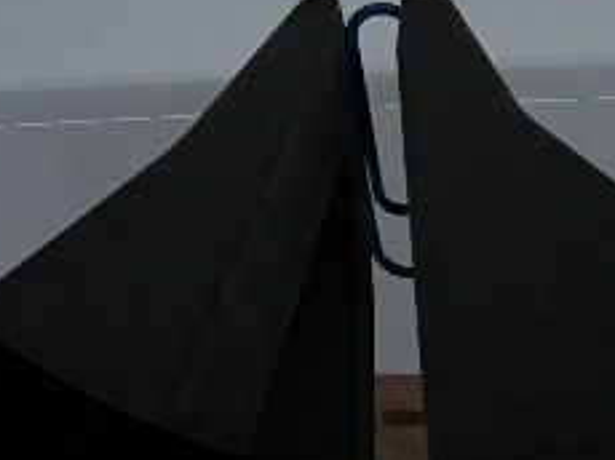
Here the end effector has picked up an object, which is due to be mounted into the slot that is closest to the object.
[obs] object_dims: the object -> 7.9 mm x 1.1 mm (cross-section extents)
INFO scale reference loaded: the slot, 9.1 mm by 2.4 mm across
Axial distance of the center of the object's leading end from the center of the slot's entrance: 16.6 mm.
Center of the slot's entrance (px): [428, 418]
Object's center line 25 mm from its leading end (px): [376, 35]
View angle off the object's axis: 54°
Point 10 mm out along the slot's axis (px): [424, 336]
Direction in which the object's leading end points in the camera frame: [0.11, 0.81, 0.58]
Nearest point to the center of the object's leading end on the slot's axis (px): [421, 279]
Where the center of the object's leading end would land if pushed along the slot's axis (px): [422, 416]
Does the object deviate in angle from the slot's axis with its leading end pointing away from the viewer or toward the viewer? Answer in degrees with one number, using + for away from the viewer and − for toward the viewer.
+1
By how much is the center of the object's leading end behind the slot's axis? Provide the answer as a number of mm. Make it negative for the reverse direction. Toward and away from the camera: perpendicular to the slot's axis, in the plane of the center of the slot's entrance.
0
